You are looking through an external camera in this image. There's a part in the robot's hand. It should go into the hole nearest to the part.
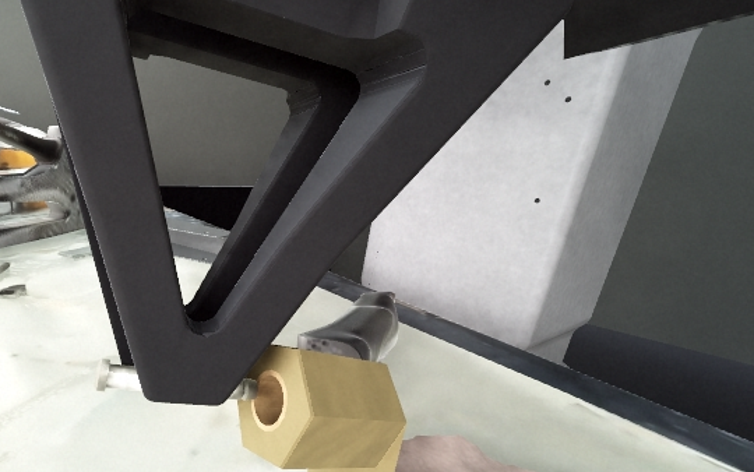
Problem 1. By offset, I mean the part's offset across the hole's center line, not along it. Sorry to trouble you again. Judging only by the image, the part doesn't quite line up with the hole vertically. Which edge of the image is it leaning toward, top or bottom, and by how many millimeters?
Top, 1.6 mm
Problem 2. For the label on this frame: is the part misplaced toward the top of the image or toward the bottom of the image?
Top
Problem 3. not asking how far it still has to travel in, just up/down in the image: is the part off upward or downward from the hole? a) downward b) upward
b
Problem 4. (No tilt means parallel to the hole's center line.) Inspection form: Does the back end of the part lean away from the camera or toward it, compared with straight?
The back end leans 16° away from the camera.
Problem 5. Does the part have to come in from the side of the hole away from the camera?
Yes
